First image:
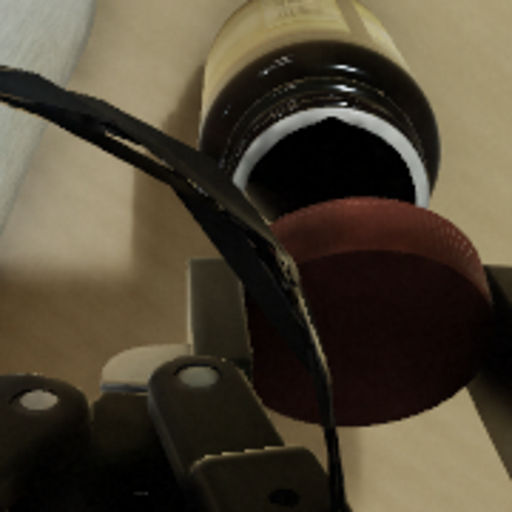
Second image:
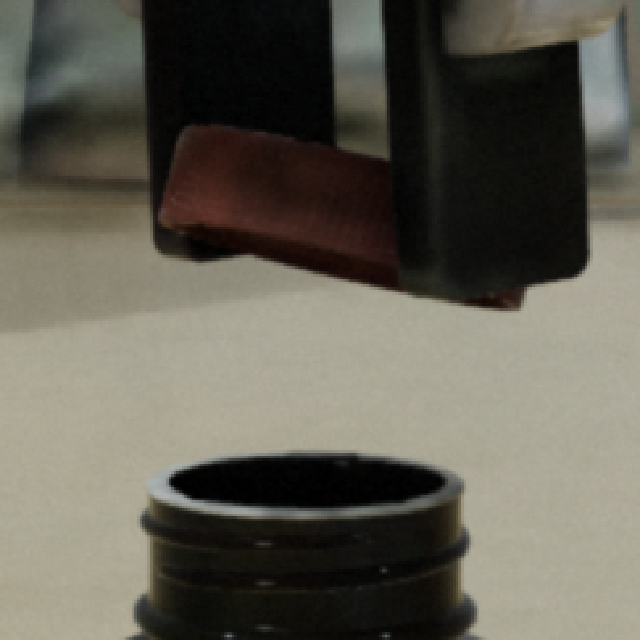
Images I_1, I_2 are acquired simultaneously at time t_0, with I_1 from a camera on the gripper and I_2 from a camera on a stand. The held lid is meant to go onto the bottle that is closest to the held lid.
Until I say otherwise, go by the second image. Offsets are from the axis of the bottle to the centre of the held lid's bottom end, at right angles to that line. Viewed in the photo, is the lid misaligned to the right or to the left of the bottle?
Right
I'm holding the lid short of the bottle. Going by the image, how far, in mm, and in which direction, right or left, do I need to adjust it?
3.7 mm, left
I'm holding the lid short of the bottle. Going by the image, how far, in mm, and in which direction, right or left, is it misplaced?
3.7 mm, right
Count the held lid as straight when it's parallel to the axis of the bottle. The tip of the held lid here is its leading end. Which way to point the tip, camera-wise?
Away from the camera.
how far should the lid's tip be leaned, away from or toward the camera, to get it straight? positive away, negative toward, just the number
+14°
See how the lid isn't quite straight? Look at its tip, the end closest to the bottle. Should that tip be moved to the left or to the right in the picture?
Right
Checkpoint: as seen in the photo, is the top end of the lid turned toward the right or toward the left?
right
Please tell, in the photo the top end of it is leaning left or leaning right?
right
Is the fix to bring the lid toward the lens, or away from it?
Toward the lens, 5.6 mm.
